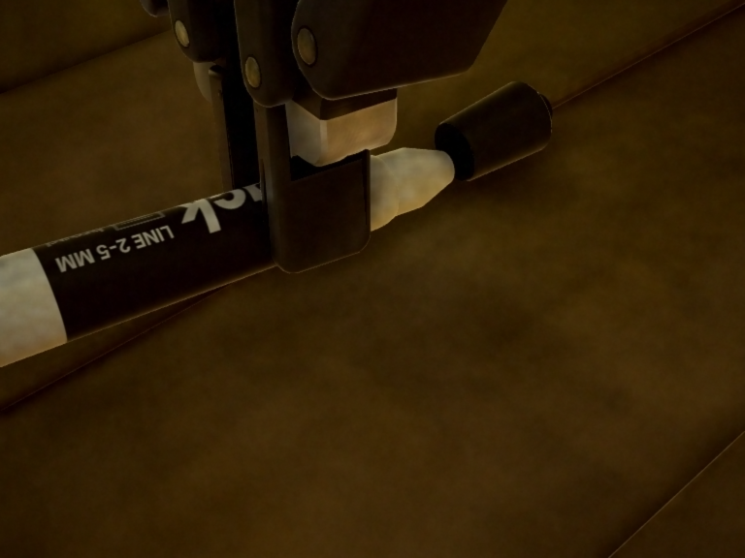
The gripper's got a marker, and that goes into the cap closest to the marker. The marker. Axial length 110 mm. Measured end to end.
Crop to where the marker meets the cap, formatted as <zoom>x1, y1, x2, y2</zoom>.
<zoom>340, 60, 520, 240</zoom>
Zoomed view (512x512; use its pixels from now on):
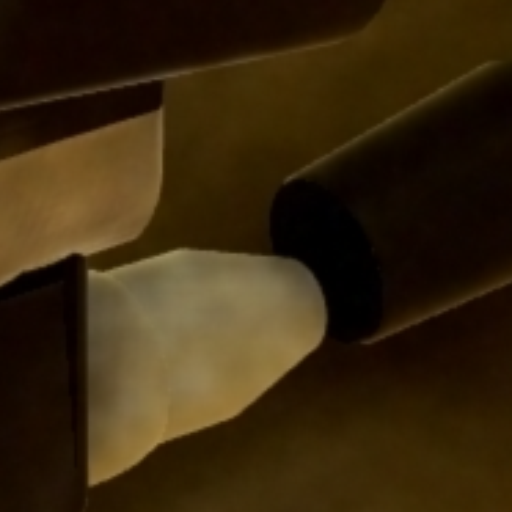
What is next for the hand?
Tilt the marker's back end 7° down in the image and 6° away from the camera, pivoting on its leading end. Move the marker 2.0 mm up in the image and 3.2 mm toward the camera. Then push it straight in.
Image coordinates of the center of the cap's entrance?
(327, 261)
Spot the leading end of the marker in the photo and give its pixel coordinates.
(295, 304)
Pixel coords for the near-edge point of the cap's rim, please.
(370, 239)
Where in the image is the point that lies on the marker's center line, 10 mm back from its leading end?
(201, 335)
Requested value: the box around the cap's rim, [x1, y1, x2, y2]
[272, 178, 385, 342]
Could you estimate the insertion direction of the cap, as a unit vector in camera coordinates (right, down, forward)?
[0.81, -0.45, 0.36]
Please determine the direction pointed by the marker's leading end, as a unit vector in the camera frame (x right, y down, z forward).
[0.82, -0.32, 0.47]
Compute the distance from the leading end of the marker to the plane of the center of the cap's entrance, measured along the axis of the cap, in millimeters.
2.7
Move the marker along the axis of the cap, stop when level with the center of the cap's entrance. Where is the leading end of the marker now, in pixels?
(320, 292)
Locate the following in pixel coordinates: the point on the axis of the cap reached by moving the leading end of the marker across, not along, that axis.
(302, 274)
